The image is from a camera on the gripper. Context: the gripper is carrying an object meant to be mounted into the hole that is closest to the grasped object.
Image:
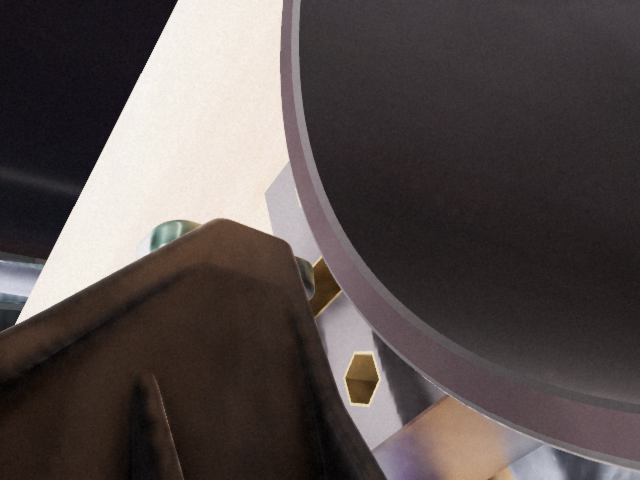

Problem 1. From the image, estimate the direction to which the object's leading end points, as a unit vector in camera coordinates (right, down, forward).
[0.78, 0.28, 0.55]

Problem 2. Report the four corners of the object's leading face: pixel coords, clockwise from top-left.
[279, 295], [320, 266], [323, 293], [281, 321]

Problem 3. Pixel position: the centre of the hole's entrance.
[332, 271]

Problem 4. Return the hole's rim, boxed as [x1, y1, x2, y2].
[302, 222, 366, 319]

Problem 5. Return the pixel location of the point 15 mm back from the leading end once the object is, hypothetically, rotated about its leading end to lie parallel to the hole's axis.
[210, 278]

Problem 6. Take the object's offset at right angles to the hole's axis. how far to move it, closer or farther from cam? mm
farther, 2.9 mm

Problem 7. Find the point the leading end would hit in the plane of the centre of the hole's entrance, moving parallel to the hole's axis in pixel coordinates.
[337, 301]

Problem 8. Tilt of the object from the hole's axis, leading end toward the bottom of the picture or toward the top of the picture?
Down

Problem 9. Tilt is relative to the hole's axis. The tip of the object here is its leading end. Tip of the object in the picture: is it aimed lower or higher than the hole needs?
lower

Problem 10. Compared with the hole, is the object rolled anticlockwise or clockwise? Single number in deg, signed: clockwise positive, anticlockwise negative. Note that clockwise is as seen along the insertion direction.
9

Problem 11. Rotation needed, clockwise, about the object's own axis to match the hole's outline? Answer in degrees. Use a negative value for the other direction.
-9

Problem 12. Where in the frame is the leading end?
[300, 294]
